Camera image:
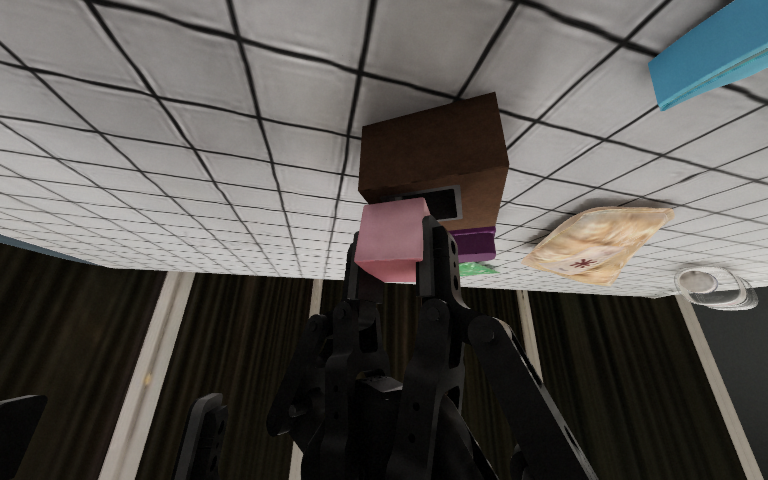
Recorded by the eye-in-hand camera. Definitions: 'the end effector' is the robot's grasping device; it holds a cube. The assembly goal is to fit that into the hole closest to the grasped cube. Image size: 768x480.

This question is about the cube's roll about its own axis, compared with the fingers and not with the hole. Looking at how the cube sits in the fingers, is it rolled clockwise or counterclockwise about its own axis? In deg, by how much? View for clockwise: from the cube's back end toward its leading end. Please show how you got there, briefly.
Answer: Across its leading end, its midline runs from (374, 220) to (430, 213)
Square in the fingers, that would run from (377, 222) to (429, 210)
So it's rolled about 11° clockwise
So: clockwise, 11°

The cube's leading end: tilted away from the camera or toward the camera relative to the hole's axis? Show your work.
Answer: Leading end at (401, 217)
30 mm back along its center line: (397, 267)
If it were straight, that would be at (401, 269)
The difference has a component of 1.7 px toward the camera
At about 0.48 px/mm, that's 1.7 / 0.48 = 3.5 mm
Its back end leans asin(3.5 / 30) = 7° that way, so its leading end points away from the camera
So: away

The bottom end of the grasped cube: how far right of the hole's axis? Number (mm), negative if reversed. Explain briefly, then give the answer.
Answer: Leading end at (401, 217), hole at (424, 208)
Gap along the axis ≈ 4.3 mm
Pushed straight in, it lands at (401, 210)
Its miss has a component of 22.9 px left
Scale that way ≈ 1.8 px/mm
Offset = 22.9 / 1.8 = 12.7 mm
So: -12.7

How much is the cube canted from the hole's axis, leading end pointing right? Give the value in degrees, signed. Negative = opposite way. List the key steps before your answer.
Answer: Leading end at (401, 217)
30 mm back along its center line: (397, 267)
If it were straight, that would be at (401, 269)
The difference has a component of 4.2 px left
At about 1.96 px/mm, that's 4.2 / 1.96 = 2.1 mm
Its back end leans asin(2.1 / 30) = 4° that way, so its leading end points right
So: 4

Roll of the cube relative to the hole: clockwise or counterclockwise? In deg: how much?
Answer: counterclockwise, 3°

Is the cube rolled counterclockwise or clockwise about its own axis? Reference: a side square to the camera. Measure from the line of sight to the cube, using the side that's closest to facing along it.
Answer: counterclockwise

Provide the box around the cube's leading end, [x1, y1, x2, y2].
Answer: [362, 195, 436, 233]

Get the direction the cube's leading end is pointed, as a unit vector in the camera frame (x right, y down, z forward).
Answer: [0.11, -0.89, 0.45]

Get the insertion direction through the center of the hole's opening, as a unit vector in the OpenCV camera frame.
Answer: [0.02, -0.94, 0.35]
